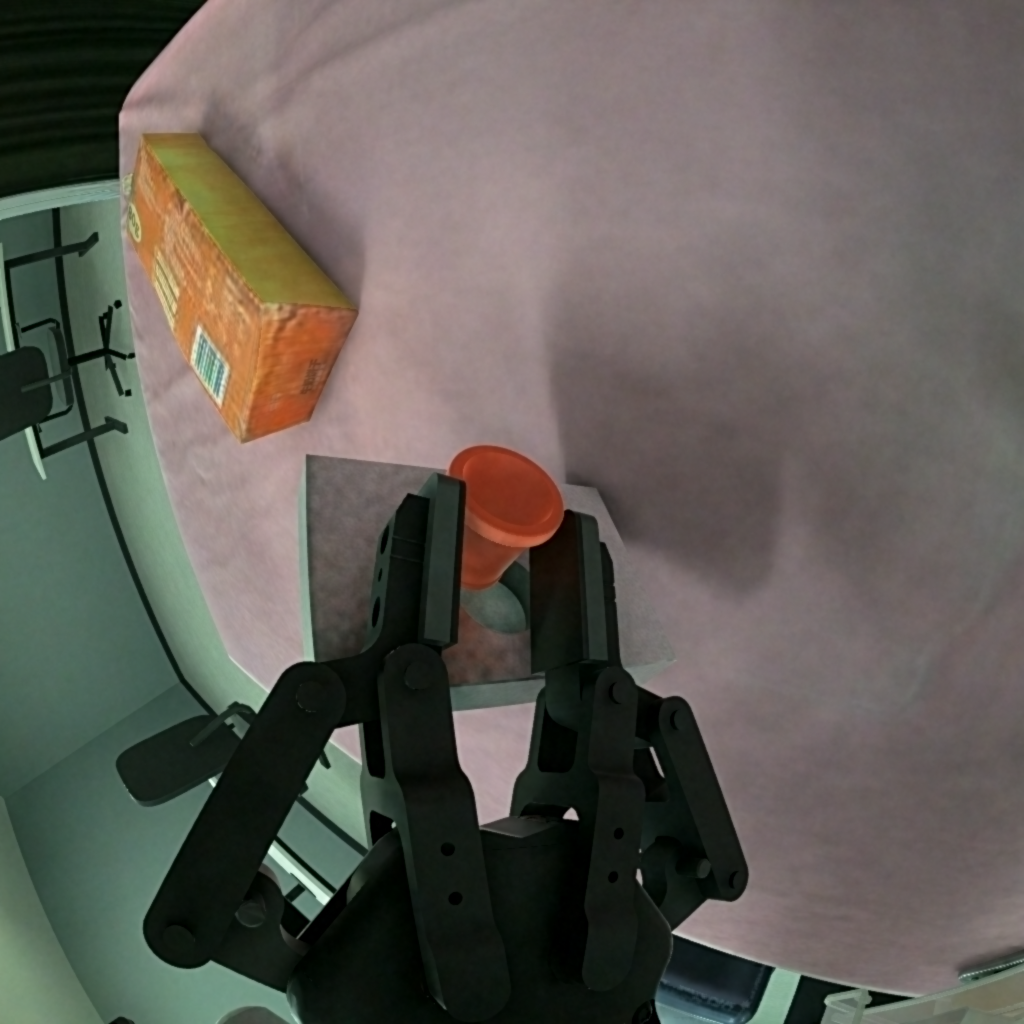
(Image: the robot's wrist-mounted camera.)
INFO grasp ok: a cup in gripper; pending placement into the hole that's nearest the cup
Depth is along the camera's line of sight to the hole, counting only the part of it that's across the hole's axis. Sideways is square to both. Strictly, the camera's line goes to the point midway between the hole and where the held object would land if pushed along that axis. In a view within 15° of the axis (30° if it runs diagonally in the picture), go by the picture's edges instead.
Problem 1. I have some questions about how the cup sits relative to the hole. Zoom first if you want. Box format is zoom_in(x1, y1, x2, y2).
zoom_in(270, 440, 540, 710)
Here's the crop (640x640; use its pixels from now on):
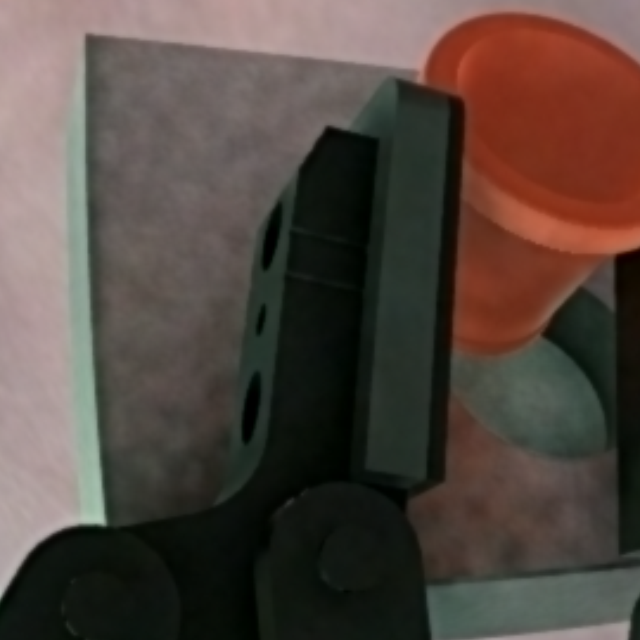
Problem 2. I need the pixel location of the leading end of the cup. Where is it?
[466, 282]
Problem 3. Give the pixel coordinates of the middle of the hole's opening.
[544, 357]
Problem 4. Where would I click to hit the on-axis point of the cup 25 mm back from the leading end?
[550, 141]
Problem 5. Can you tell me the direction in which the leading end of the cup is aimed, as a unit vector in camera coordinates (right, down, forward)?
[-0.40, 0.64, 0.65]
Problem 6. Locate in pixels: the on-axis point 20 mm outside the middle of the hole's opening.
[619, 254]
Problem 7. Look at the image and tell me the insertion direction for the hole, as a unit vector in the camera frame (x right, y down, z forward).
[-0.41, 0.65, 0.64]
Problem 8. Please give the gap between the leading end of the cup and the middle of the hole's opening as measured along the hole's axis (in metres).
0.002 m
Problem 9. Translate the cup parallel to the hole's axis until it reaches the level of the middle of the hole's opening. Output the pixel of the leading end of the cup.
[461, 291]
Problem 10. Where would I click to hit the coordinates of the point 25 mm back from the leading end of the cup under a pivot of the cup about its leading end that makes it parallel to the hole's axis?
[551, 139]
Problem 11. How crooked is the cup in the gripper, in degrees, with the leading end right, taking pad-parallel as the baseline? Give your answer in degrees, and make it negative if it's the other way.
4
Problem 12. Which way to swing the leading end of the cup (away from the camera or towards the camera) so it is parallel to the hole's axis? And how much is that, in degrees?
towards, 1°
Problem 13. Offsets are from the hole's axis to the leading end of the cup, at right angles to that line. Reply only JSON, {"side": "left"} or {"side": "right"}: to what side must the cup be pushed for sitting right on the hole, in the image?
{"side": "right"}
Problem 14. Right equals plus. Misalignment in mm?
-12 mm
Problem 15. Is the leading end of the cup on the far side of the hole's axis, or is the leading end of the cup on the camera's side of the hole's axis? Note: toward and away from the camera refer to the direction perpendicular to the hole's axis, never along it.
far side
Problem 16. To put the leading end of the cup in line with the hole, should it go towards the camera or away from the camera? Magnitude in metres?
towards, 0.002 m
